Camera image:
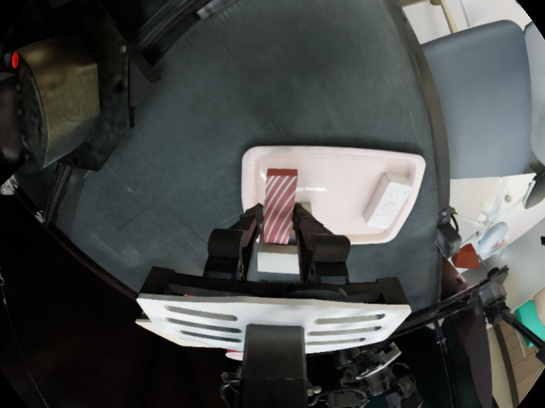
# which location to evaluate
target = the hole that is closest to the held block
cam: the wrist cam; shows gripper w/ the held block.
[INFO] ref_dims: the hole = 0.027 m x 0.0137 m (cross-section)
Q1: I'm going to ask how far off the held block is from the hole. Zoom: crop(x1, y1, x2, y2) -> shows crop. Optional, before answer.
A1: crop(220, 150, 320, 250)
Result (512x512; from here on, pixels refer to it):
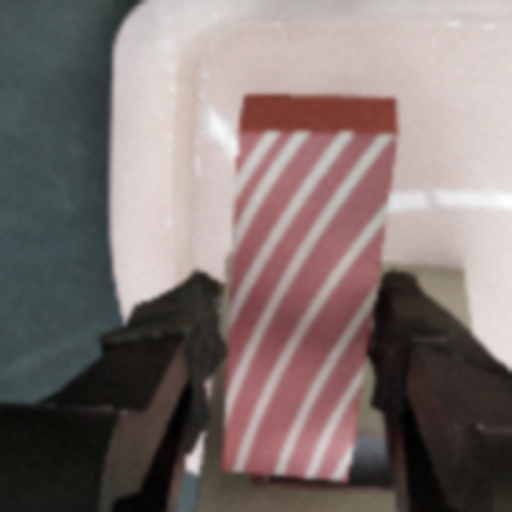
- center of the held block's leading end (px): [286, 456]
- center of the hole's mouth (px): [335, 459]
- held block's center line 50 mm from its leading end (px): [303, 250]
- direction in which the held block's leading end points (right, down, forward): [-0.05, 0.80, 0.60]
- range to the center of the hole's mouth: 22.5 cm
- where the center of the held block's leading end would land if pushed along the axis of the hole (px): [286, 463]
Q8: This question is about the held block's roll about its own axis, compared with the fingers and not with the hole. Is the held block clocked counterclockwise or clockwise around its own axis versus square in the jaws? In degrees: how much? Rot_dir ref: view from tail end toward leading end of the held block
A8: clockwise, 2°
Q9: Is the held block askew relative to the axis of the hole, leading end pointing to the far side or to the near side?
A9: near side
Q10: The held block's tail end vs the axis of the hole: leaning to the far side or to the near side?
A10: far side
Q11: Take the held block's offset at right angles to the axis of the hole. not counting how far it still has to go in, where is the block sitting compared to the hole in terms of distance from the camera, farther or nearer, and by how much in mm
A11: nearer, 2.5 mm
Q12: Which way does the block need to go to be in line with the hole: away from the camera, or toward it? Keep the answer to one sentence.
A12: It needs to go away from the camera.
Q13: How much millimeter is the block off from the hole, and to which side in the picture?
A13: 9.7 mm to the left
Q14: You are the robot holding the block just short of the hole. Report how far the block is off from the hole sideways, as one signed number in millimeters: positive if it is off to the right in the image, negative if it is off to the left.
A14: -9.7 mm
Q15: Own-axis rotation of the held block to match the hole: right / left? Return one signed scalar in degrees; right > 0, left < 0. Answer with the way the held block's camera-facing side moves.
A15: 1
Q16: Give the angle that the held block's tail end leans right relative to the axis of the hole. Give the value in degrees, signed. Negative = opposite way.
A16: 0
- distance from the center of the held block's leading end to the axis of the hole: 10.1 mm
